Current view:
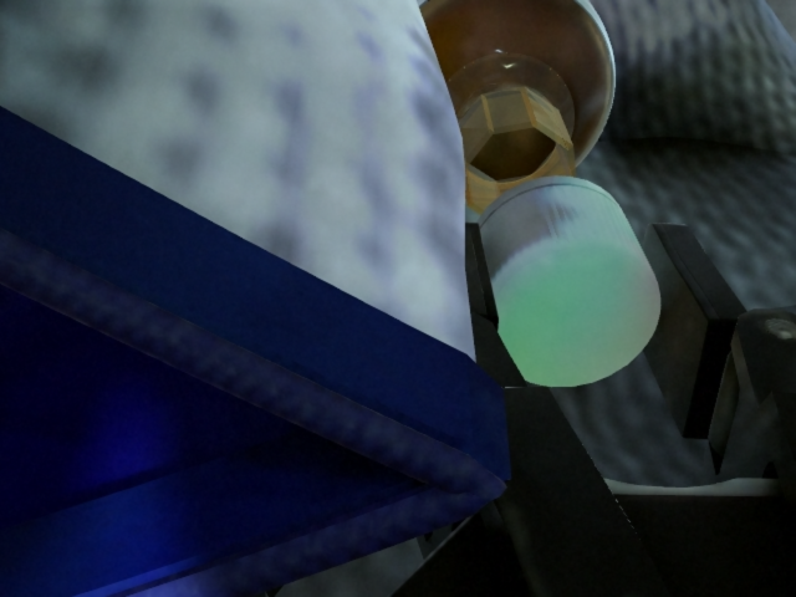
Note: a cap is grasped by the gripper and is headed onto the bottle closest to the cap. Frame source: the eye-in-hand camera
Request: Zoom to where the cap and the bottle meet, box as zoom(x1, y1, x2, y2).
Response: zoom(350, 60, 710, 420)
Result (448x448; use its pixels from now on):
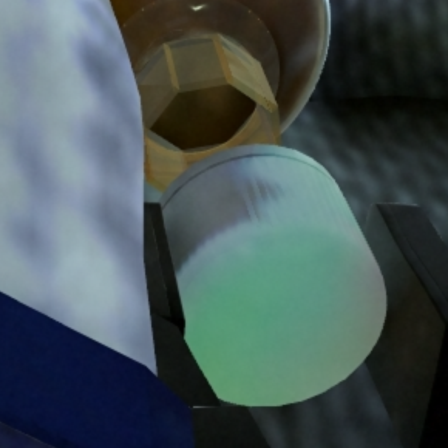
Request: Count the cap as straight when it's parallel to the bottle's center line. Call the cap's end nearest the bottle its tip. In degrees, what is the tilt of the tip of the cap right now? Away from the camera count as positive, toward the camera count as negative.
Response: -4°
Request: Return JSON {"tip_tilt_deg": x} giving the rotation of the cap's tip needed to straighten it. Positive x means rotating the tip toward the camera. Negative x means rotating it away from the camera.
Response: {"tip_tilt_deg": -4}
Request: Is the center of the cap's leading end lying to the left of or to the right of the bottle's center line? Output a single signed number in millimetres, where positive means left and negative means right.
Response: -1.9
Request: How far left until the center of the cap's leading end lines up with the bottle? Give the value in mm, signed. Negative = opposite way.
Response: 1.9
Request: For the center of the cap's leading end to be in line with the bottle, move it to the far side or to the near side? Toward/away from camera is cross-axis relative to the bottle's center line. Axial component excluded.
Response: near side
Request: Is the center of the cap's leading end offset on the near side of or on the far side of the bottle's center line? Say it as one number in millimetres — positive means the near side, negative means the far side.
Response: -2.2
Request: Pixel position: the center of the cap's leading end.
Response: (245, 233)
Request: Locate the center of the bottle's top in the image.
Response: (210, 145)
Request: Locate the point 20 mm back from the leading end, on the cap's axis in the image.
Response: (265, 310)
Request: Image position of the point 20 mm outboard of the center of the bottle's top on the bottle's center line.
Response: (223, 198)
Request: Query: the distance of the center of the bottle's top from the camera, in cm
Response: 20.4 cm
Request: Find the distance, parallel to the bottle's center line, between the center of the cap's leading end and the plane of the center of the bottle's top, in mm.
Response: 28.9 mm
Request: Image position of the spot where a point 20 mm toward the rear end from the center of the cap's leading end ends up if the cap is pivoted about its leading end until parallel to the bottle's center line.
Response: (264, 303)
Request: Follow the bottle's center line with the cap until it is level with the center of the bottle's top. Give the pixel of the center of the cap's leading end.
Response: (224, 153)
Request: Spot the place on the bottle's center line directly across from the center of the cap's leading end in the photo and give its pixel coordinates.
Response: (230, 224)
